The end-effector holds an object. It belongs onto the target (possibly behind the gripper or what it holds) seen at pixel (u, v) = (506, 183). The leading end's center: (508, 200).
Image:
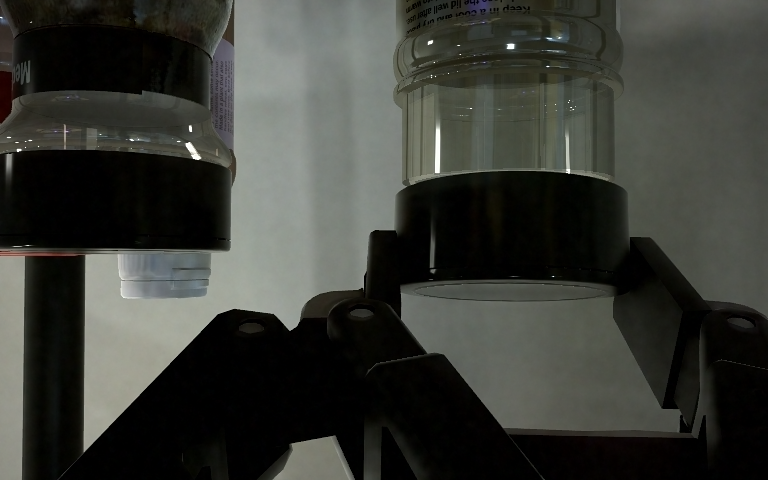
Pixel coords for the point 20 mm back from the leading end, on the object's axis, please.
(508, 283)

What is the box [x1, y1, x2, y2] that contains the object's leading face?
[394, 170, 627, 221]

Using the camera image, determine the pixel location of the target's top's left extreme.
(407, 185)

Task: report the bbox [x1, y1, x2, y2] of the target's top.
[408, 169, 609, 193]

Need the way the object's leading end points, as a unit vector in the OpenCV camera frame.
[0.03, -0.99, 0.17]

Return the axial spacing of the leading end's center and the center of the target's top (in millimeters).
4.5 mm

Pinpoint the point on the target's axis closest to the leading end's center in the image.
(506, 201)

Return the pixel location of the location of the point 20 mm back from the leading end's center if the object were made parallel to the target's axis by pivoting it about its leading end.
(508, 284)

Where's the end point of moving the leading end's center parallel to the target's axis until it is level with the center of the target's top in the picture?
(508, 181)

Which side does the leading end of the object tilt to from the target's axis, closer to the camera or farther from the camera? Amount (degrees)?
farther, 7.4 degrees

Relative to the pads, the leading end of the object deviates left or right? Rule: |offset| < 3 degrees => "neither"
neither
